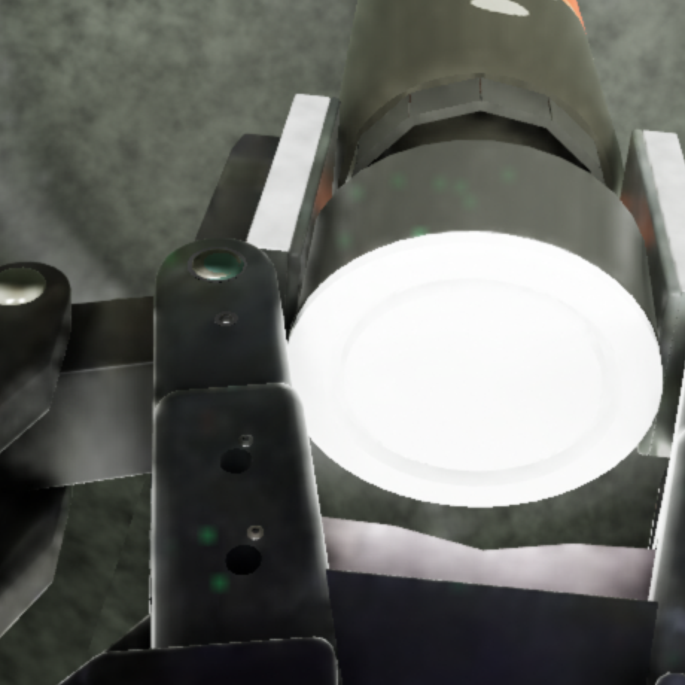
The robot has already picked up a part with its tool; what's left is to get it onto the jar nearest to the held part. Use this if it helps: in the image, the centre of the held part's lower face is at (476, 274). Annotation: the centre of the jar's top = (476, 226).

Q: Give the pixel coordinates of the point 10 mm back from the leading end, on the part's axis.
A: (474, 338)

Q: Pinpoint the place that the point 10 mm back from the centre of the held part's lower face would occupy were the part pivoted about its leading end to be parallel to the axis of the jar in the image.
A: (478, 325)

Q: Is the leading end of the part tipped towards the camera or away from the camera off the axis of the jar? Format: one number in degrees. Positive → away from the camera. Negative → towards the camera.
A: -10.6

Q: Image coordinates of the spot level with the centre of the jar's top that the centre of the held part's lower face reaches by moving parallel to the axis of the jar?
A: (474, 228)

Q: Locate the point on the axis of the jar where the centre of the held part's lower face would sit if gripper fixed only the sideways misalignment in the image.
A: (478, 272)

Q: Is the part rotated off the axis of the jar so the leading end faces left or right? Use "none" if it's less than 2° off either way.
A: right

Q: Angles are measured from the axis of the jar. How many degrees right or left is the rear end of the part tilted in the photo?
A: 3.2° left.

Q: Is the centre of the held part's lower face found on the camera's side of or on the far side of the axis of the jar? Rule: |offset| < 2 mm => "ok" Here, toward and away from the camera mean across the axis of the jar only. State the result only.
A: ok

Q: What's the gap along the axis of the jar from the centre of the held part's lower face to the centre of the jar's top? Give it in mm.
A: 10.3 mm
